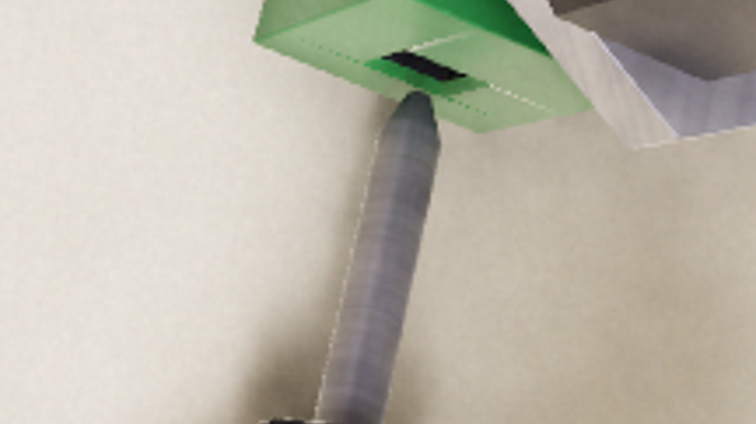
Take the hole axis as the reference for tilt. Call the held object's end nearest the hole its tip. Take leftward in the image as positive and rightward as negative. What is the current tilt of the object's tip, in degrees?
3.4°
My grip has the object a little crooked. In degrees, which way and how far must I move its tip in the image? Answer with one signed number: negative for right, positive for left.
-3.4°
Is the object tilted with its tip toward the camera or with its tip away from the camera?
It's tilted 9.7° with its tip away from the camera.
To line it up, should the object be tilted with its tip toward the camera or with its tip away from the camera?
Tilt it 9.7° with its tip toward the camera.
